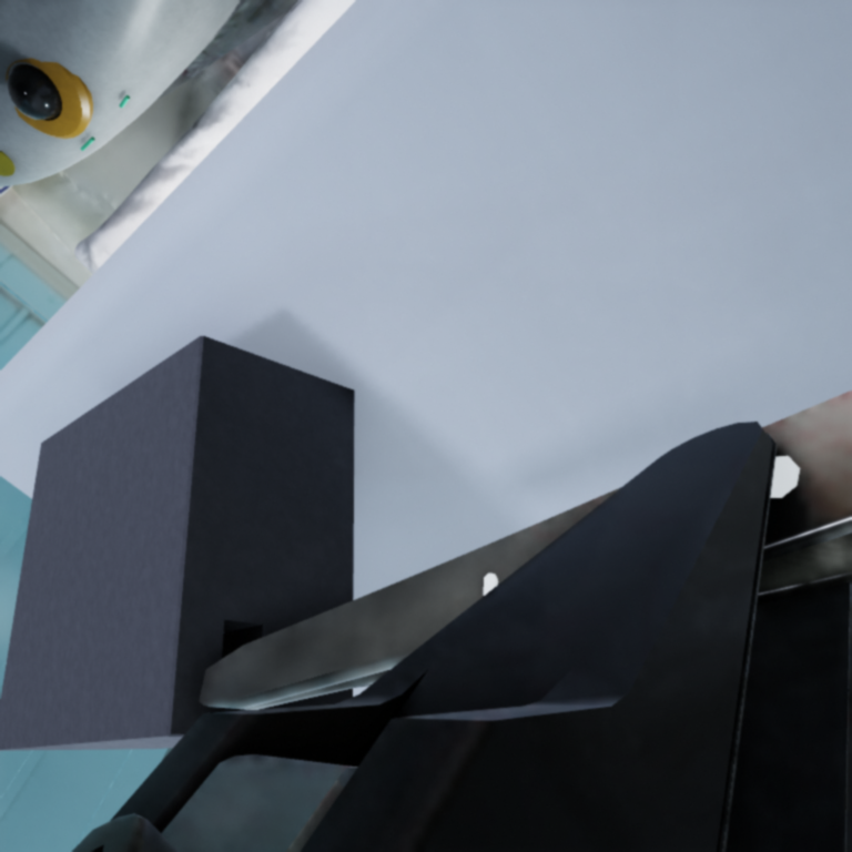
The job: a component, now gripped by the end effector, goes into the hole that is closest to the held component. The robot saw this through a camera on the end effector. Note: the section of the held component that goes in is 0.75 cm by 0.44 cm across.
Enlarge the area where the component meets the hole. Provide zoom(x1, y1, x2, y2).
zoom(90, 512, 430, 852)
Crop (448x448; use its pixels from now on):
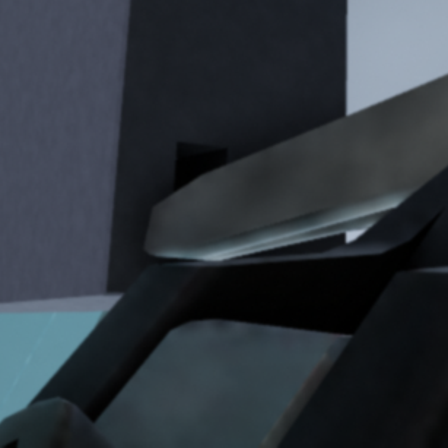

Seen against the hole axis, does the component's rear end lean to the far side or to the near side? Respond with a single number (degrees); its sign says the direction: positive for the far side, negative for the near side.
+5

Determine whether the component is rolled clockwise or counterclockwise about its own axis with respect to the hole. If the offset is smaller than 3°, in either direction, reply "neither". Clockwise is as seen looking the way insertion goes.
Clockwise

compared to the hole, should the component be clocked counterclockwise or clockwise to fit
counterclockwise

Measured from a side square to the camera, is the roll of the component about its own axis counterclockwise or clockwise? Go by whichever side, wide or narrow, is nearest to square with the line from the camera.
Clockwise

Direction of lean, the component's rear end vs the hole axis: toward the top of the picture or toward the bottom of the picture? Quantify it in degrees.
Up, 5°

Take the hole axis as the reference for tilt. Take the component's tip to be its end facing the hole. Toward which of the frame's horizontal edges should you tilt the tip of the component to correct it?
Toward the top edge

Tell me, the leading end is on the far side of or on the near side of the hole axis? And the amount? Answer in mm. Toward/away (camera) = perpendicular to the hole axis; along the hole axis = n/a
Near side, 5.4 mm

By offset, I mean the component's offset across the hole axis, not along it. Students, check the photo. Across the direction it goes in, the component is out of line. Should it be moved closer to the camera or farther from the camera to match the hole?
Farther

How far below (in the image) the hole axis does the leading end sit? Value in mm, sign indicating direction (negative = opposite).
+2.8

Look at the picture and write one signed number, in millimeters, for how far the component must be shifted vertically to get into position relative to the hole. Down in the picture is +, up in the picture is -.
-2.8 mm

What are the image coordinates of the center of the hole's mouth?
[200, 192]

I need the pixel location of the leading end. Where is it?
[159, 233]

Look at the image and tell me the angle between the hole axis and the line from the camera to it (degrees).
34°

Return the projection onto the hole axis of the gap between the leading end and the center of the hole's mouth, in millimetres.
1.7 mm

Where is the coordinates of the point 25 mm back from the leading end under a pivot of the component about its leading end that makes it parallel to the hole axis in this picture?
[356, 205]

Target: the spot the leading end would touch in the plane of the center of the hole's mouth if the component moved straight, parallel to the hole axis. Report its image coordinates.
[149, 235]

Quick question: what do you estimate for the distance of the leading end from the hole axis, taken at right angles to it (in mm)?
6.1 mm
